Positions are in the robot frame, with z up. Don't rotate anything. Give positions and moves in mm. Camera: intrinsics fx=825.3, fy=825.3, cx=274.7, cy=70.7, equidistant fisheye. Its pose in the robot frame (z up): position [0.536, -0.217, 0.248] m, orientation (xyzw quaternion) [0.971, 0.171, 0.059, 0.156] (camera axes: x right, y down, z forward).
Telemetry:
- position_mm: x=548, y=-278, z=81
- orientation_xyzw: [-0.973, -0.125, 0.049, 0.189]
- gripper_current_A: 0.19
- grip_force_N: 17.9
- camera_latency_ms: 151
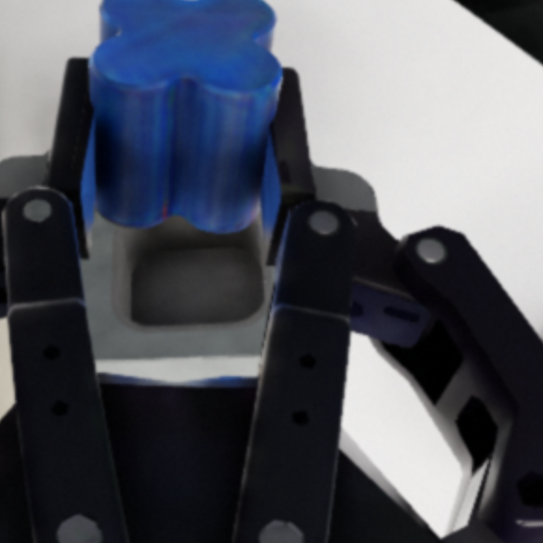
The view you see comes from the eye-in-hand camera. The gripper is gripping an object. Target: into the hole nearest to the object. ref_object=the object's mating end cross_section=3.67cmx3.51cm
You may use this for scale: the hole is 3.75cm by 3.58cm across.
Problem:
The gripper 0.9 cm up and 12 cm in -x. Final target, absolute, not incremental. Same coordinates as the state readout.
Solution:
x=428, y=-278, z=90
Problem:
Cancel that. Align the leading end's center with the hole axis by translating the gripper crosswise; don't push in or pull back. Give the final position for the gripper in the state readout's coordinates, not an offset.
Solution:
x=548, y=-279, z=83
